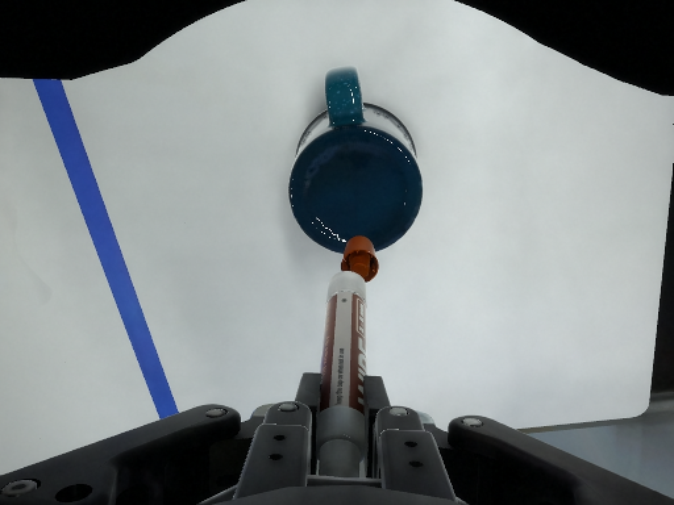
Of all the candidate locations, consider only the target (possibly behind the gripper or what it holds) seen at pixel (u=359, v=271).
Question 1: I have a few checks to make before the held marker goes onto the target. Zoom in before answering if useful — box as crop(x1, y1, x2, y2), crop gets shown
crop(310, 210, 450, 350)
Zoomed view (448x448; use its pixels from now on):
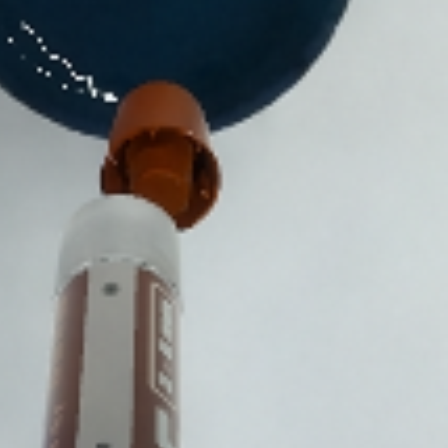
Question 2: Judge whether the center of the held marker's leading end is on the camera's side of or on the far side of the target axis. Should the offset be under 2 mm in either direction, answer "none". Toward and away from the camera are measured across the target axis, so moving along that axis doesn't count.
Far side
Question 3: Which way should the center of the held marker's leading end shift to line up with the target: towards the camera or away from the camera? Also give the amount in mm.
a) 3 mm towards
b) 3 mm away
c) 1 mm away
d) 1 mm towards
a
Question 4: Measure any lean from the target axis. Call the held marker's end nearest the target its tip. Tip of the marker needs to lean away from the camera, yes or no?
Yes
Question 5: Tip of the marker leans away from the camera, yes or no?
No
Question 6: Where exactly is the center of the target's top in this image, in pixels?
x=160, y=197
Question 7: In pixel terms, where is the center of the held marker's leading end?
x=120, y=245
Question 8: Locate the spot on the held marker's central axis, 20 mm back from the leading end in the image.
x=116, y=328
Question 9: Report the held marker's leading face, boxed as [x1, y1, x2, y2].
[59, 193, 181, 296]
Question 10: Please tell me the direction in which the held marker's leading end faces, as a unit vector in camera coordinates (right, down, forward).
[0.04, -0.49, 0.87]
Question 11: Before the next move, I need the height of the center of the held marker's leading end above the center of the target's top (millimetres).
10
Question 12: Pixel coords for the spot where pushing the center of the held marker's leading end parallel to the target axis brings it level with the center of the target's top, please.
x=121, y=214
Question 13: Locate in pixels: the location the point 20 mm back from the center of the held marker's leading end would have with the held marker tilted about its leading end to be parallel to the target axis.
x=117, y=315
